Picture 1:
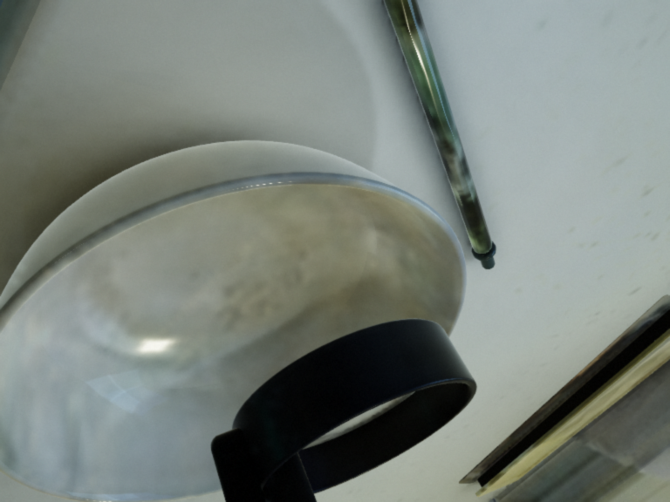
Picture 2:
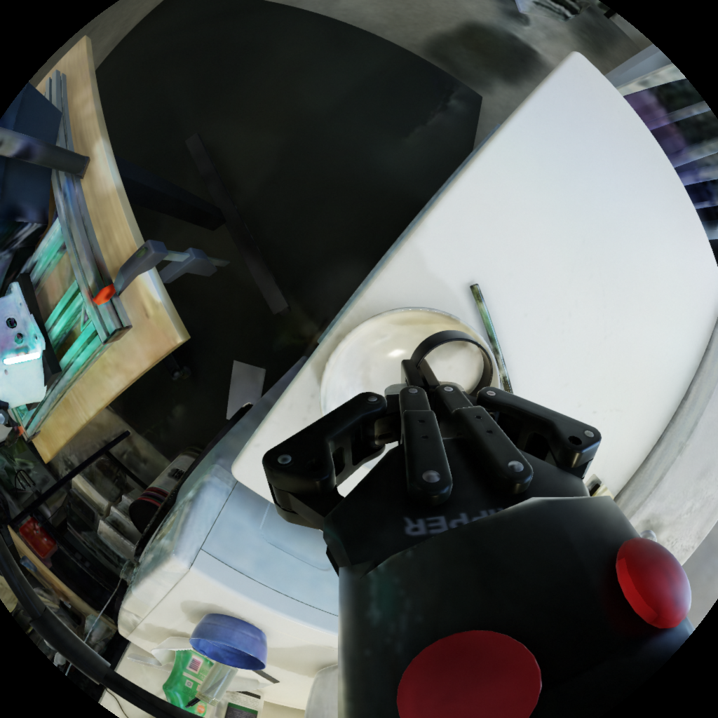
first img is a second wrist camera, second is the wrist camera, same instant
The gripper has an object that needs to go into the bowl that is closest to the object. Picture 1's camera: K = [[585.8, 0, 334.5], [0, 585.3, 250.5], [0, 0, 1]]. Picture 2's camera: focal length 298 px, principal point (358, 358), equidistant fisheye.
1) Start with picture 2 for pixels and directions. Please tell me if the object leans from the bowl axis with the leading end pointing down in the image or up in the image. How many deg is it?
Up, 10°

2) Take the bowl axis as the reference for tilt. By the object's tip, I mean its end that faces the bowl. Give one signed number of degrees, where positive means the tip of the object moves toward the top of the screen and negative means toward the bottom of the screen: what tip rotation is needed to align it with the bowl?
-10

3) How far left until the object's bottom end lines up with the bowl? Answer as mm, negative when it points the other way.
13.5

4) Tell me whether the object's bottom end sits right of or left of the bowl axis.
Right

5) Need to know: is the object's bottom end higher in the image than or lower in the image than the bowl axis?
Higher

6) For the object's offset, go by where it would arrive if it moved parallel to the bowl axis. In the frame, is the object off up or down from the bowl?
up

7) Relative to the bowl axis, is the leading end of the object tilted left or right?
Left

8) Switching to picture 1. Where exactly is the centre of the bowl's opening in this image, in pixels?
(249, 373)

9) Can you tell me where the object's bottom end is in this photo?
(341, 384)

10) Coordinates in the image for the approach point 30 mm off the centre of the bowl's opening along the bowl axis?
(284, 465)

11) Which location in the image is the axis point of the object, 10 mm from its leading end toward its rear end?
(362, 425)

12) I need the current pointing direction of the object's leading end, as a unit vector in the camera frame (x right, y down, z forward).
[-0.42, -0.76, 0.50]

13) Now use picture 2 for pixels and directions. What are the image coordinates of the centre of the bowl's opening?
(412, 402)

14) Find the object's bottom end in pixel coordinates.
(446, 368)

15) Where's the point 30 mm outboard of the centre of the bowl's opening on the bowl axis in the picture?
(420, 419)

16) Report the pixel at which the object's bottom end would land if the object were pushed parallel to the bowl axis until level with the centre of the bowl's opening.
(433, 356)

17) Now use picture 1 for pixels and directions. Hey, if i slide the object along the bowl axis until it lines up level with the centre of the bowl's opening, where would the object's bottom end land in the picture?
(288, 278)

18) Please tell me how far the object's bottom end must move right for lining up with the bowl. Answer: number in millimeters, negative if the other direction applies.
-19.7

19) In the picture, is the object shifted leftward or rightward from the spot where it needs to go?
It's shifted rightward.
